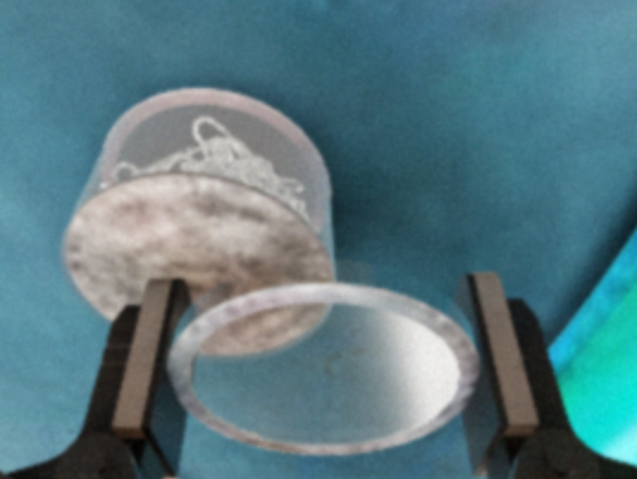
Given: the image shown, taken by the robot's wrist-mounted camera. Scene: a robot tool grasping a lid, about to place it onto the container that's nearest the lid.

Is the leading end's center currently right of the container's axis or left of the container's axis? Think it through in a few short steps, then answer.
Leading end at [322, 364], container at [202, 281]
Gap along the axis ≈ 18.3 mm
Pushed straight on, it lands at [323, 295]
Its miss has a component of 121.7 px right
Scale that way ≈ 4.56 px/mm
Offset = 121.7 / 4.56 = 26.7 mm
=> right
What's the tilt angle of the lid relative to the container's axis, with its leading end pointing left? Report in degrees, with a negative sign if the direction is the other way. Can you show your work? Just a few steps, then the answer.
Leading end at [322, 364]
10 mm back along its center line: [322, 406]
If it were straight, that would be at [322, 407]
The difference has a component of 0.3 px right
At about 5.11 px/mm, that's 0.3 / 5.11 = 0.1 mm
Its back end leans asin(0.1 / 10) = 1° that way, so its leading end points left
=> 1
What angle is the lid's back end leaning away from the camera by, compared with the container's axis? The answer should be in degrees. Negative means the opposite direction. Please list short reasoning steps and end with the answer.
If it were straight, the lid would be seen about 57° from end-on
It's seen about 56° from end-on
Its back end leans 57 - 56 = 1° towards the camera, so its leading end points away from the camera
=> -1
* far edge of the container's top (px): [205, 356]
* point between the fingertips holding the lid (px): [322, 308]
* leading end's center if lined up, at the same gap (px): [190, 350]
